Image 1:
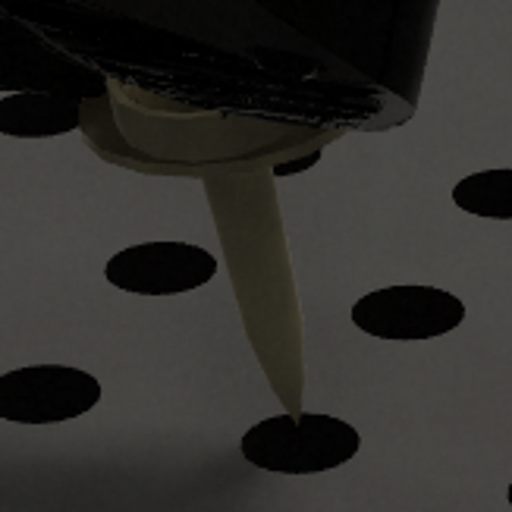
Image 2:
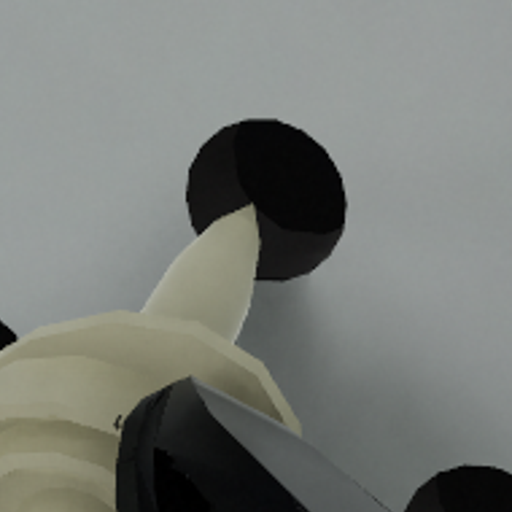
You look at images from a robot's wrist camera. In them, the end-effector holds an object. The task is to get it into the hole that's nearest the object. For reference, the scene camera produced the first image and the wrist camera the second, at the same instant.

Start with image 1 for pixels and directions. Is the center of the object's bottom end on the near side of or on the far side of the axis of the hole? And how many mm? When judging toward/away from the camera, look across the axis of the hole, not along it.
far side, 0.4 mm

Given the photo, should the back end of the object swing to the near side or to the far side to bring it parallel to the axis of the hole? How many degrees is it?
far side, 7 degrees

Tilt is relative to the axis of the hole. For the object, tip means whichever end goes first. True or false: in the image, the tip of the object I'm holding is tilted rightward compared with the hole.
True

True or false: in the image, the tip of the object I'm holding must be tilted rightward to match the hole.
False
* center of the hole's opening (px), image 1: [300, 443]
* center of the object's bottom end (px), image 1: [298, 426]
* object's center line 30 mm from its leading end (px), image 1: [228, 139]
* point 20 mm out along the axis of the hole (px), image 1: [290, 236]
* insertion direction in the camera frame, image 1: [0.01, 0.84, 0.54]
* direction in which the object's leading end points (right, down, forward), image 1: [0.15, 0.75, 0.64]
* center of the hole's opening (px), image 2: [265, 200]
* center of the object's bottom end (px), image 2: [253, 203]
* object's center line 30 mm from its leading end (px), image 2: [112, 470]
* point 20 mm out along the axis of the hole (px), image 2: [169, 294]
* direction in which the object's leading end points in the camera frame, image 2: [0.30, -0.27, 0.92]
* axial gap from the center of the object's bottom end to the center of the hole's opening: 1.4 mm
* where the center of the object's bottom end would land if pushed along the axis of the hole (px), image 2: [259, 197]
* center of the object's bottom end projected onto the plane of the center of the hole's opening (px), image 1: [299, 440]

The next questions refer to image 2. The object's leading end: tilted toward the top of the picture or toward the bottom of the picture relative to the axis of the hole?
up

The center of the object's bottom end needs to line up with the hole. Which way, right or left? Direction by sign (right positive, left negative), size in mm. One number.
0.4
